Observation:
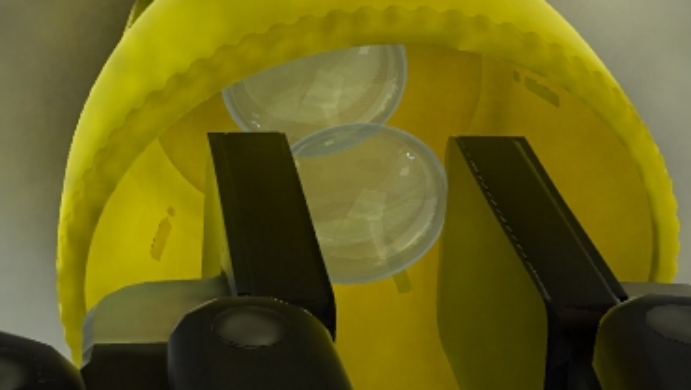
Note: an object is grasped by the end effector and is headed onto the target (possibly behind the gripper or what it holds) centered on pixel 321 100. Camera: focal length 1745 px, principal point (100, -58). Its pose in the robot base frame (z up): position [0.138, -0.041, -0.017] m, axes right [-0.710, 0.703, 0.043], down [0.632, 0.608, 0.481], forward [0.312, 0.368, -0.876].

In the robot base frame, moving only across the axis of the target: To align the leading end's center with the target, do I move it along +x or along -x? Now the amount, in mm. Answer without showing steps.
0.8 mm -x
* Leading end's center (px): (349, 185)

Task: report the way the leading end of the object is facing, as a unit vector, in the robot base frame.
[-0.13, -0.10, -0.99]

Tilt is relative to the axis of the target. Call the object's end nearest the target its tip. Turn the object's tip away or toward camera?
away

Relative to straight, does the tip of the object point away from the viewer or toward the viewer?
toward
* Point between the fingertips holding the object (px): (355, 228)
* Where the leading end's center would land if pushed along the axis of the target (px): (330, 118)

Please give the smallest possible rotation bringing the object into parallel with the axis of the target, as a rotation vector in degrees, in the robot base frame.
[6, -7, 0]

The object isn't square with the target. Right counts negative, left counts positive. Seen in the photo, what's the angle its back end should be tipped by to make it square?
-3.6°
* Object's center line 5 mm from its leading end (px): (356, 223)

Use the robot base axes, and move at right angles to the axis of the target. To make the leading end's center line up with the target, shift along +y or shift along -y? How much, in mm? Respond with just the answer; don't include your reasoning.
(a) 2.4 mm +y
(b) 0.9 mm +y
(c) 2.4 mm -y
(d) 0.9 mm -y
c
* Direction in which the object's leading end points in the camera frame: [-0.02, -0.62, 0.79]

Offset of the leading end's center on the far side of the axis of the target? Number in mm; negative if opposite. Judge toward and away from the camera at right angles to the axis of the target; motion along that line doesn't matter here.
+2.5

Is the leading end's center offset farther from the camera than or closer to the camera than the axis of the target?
Farther
